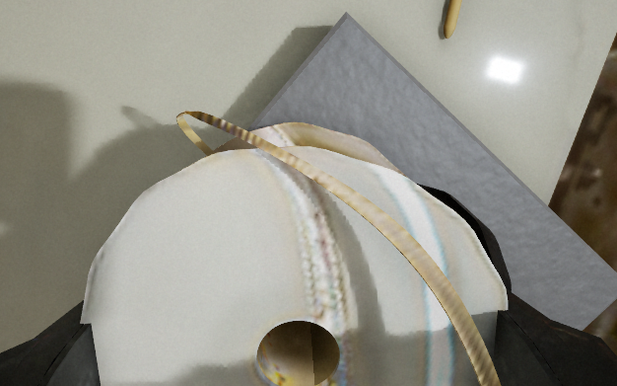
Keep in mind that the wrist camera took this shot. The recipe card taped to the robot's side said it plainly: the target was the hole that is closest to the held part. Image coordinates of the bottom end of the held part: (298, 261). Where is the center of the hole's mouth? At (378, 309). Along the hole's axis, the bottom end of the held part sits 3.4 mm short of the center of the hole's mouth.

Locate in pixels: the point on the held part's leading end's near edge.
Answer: (262, 126)
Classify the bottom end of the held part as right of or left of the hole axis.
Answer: Left
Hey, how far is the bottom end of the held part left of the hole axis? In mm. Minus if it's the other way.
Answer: 19.0
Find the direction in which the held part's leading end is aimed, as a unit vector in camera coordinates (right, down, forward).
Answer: [-0.04, -0.23, 0.97]
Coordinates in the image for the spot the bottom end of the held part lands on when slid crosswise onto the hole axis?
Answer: (380, 315)
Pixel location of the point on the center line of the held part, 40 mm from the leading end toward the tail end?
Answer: (300, 347)
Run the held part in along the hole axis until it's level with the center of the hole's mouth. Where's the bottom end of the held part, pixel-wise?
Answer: (297, 257)
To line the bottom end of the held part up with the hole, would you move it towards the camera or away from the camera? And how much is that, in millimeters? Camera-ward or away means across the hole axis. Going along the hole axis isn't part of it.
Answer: Away, 22.1 mm
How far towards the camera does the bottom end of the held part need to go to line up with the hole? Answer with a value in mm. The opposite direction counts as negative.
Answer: -22.1
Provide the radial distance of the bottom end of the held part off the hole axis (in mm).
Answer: 29.1 mm
